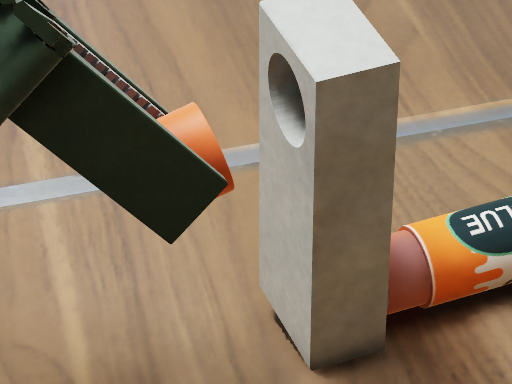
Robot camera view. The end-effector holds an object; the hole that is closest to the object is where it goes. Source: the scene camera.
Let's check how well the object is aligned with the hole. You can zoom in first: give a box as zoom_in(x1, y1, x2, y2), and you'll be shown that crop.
zoom_in(110, 0, 400, 290)
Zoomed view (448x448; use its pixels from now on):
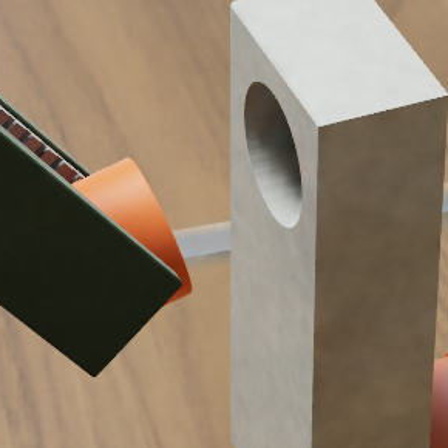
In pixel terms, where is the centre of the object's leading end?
(160, 225)
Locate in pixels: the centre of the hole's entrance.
(272, 154)
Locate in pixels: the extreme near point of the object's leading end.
(169, 225)
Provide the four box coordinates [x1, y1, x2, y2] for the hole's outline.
[244, 81, 302, 227]
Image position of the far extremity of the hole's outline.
(250, 160)
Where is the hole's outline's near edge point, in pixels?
(295, 148)
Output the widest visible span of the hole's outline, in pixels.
150 px
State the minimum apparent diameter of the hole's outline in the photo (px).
47 px
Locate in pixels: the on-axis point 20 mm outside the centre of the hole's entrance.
(173, 179)
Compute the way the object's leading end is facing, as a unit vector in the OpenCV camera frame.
[0.90, -0.42, 0.12]
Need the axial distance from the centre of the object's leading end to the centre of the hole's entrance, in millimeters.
26 mm
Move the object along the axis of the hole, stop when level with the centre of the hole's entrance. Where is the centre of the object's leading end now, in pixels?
(291, 192)
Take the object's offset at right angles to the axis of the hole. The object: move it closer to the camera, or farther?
Farther
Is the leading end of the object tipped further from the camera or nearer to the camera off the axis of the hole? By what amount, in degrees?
nearer, 9°
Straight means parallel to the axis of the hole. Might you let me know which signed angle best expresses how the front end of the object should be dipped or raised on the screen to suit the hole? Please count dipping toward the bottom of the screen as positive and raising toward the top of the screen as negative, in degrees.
+11°
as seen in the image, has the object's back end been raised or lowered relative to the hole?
it's been lowered.
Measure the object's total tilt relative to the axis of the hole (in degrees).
14°
